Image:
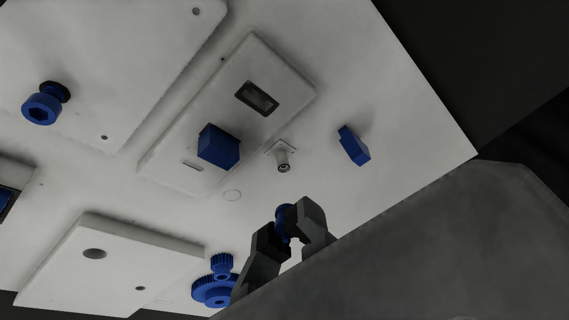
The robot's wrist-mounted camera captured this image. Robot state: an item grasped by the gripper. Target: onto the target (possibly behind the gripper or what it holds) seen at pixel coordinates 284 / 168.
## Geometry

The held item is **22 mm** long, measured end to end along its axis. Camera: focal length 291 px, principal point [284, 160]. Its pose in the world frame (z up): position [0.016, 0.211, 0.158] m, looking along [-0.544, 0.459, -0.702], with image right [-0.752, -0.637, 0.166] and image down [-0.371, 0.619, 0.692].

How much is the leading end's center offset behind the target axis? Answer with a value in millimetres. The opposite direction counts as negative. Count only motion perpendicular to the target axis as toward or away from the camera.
3
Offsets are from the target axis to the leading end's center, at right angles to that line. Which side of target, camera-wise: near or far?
Far.
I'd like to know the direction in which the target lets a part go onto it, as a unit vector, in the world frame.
[0.00, 0.00, -1.00]
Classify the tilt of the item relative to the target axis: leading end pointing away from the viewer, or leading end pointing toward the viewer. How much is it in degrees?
away, 14.3°
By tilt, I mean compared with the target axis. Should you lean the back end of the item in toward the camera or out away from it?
away
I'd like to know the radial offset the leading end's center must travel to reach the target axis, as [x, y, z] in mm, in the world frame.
[-0.4, -4.8, 0.0]
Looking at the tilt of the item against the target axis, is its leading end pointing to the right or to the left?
right
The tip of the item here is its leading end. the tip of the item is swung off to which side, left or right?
right
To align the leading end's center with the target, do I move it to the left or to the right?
right
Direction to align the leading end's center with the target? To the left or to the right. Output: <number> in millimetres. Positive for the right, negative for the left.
4
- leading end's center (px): [287, 212]
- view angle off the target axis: 47.1°
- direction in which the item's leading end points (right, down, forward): [0.04, -0.53, 0.85]
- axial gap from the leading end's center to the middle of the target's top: 33 mm
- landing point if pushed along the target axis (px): [279, 172]
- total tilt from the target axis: 17.3°
